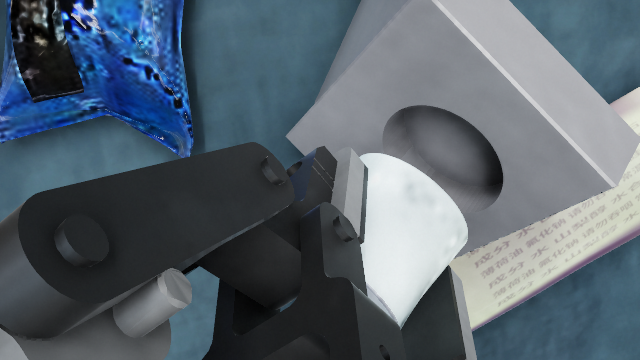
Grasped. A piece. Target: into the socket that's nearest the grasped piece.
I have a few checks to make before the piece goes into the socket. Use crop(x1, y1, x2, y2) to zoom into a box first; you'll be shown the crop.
crop(370, 40, 600, 270)
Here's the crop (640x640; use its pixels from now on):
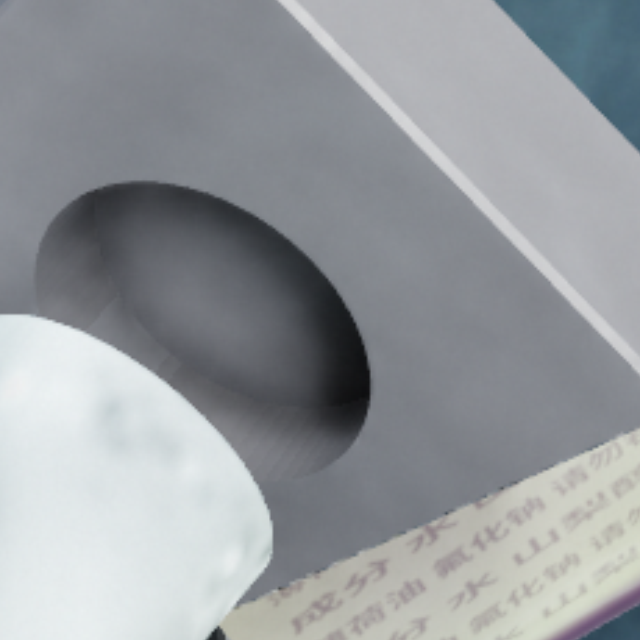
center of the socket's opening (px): [194, 338]
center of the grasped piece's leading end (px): [112, 449]
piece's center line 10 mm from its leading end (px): [48, 527]
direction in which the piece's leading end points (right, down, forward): [0.62, -0.69, 0.37]
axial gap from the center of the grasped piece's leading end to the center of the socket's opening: 17.1 mm
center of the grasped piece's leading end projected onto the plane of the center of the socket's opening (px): [198, 339]
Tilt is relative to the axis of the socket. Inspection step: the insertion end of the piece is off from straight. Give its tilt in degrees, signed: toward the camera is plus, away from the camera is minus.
13°
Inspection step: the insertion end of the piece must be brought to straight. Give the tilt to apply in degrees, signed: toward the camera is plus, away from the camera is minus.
-13°
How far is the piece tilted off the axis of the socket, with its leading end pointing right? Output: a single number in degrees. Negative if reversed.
1
